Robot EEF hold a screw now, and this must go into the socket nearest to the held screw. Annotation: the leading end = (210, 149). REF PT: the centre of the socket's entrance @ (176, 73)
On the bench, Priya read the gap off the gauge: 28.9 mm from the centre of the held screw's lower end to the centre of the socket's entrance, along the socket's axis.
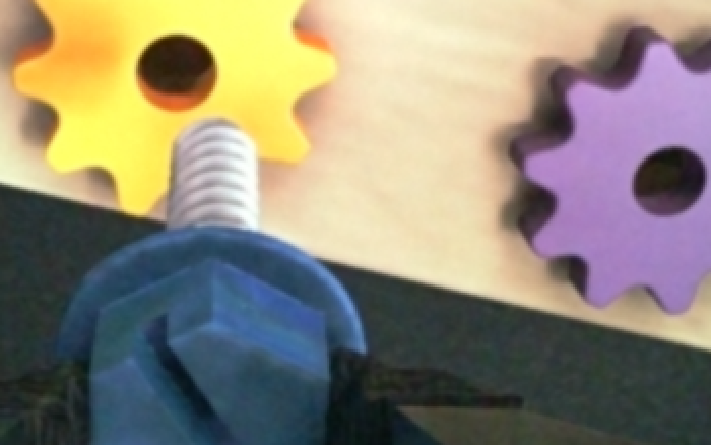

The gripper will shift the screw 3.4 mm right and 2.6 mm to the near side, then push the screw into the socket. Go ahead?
No. That move goes the wrong way. Swing the screw's back end 6° right and 7° to the near side, pivoting on its leading end. Move the screw 3.4 mm left and 2.6 mm to the near side. Then slide it straight in.
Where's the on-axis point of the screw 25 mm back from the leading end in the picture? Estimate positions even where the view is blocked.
(207, 246)
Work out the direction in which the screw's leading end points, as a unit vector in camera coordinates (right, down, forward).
[-0.01, -0.43, 0.90]
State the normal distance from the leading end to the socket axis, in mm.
4.3 mm
